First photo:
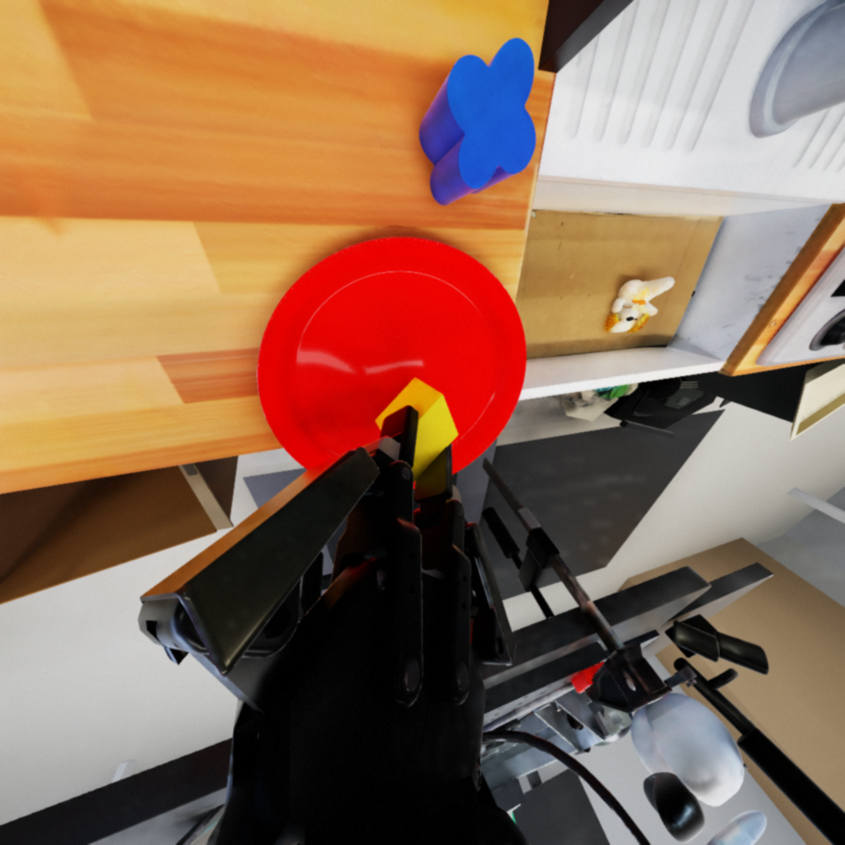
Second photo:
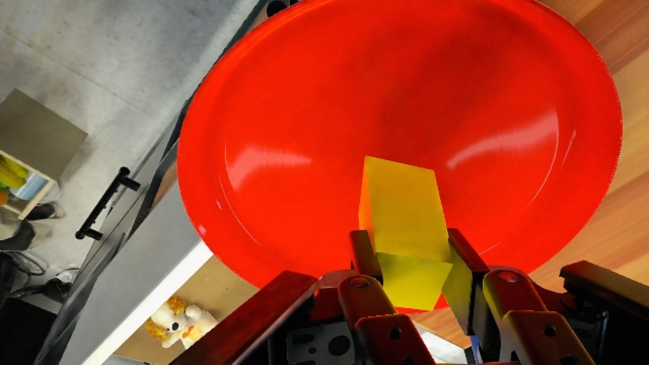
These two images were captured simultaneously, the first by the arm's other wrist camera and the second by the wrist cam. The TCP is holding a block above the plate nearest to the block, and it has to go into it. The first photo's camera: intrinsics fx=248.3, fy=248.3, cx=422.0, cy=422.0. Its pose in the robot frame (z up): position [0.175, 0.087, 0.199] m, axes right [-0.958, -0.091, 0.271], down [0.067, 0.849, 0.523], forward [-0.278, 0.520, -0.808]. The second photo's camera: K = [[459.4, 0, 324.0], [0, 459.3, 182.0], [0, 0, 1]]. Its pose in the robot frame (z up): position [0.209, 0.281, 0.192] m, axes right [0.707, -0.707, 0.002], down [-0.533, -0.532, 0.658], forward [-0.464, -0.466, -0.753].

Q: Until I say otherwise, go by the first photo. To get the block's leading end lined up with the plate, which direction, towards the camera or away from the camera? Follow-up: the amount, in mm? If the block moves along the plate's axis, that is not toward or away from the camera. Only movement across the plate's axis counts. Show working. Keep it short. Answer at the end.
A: The first photo: leading end at (403, 415), plate at (409, 399)
The second photo: leading end at (393, 193), plate at (393, 198)
Let g be the gap along the axis, d the offset away from the first photo's camera, and s the offset to the right in the first photo
s ≈ -8.7 mm
In the first photo it looks 7.8 mm out along the axis: 0.5 g + 0.86 d + 0.04 s = 7.8
In the second photo it looks -1.7 mm out along the axis: 0.69 g - 0.39 d + 0.61 s = -1.7
Solving: g = 8.0 mm, d = 4.8 mm
Answer: towards, 4.8 mm
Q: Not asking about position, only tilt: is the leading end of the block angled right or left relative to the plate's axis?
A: left
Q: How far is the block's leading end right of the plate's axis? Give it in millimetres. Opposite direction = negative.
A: -8.7
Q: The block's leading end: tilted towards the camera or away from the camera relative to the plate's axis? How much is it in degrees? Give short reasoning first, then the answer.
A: If it were straight, the block would be seen about 33° from end-on
It's seen about 29° from end-on
Its tail end leans 33 - 29 = 4° towards the camera, so its leading end points away from the camera
Answer: away, 4 degrees
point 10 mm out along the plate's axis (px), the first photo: (413, 406)
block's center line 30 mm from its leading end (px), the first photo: (420, 433)
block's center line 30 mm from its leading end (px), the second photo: (403, 260)
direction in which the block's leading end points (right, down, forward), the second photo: [-0.03, -0.79, 0.62]
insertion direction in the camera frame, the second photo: [0.00, -0.66, 0.75]
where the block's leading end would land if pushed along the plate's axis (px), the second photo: (391, 180)
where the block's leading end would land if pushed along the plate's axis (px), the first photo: (401, 409)
